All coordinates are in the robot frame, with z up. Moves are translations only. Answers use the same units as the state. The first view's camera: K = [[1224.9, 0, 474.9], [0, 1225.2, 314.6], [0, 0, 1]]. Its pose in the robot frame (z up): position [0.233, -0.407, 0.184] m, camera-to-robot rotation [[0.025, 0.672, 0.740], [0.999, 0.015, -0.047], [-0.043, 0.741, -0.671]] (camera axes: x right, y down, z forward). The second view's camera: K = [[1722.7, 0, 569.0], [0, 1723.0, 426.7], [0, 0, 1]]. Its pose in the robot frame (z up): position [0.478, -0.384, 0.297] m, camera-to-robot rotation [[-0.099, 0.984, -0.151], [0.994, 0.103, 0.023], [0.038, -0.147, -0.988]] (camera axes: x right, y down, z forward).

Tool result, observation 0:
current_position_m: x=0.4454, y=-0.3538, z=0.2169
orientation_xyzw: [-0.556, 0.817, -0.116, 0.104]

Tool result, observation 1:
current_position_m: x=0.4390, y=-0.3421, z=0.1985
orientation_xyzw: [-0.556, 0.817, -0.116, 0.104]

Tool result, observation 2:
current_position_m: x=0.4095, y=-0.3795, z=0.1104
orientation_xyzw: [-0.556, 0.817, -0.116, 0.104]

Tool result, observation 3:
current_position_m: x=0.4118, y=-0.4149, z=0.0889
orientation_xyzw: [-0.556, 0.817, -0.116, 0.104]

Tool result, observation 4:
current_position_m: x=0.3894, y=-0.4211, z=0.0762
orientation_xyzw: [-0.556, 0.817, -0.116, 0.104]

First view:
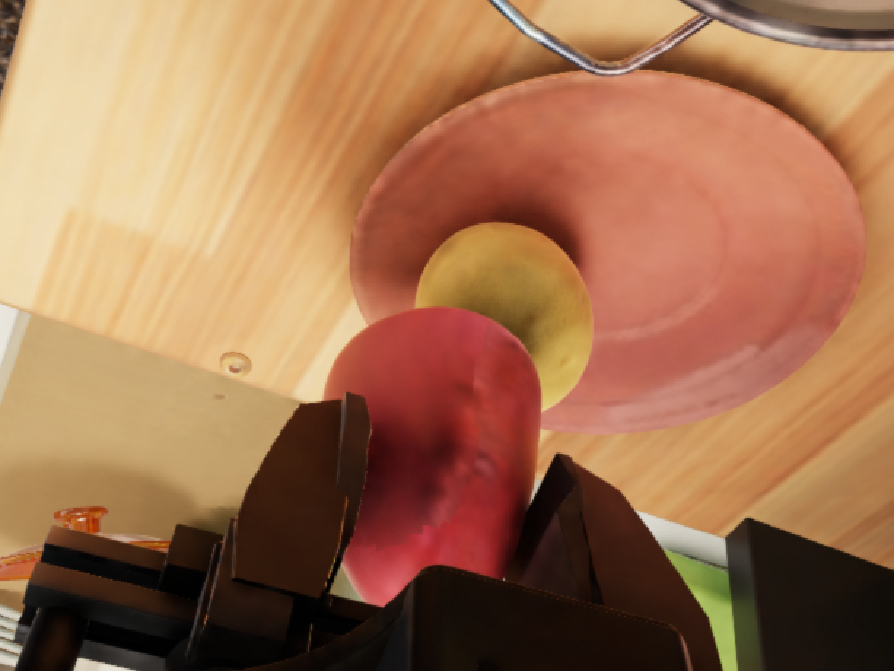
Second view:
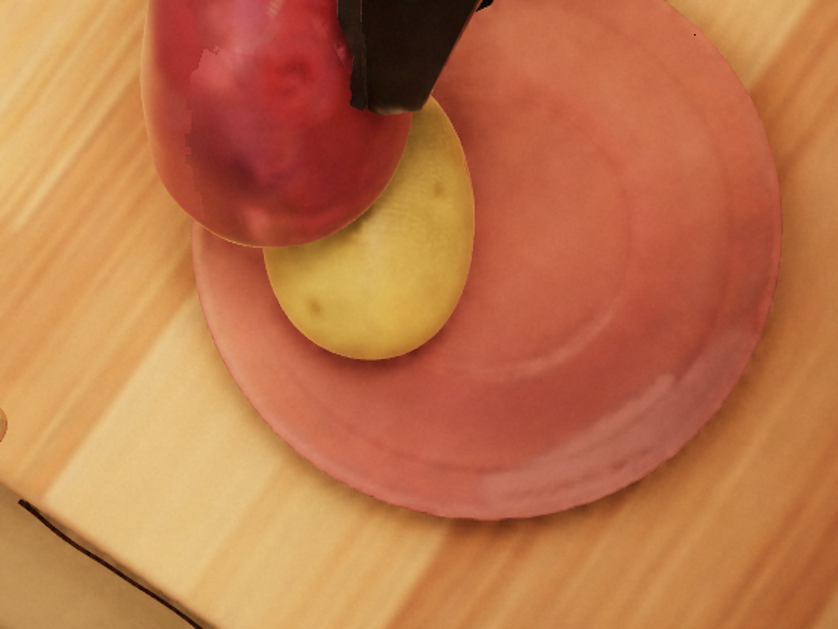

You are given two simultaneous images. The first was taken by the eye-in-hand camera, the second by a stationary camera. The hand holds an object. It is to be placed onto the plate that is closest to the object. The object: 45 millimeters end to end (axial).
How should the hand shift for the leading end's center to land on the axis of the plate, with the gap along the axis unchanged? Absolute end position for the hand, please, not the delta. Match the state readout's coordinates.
x=0.3922, y=-0.3912, z=0.0762
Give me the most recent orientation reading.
[-0.556, 0.817, -0.116, 0.104]
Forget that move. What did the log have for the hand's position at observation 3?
x=0.4118, y=-0.4149, z=0.0889
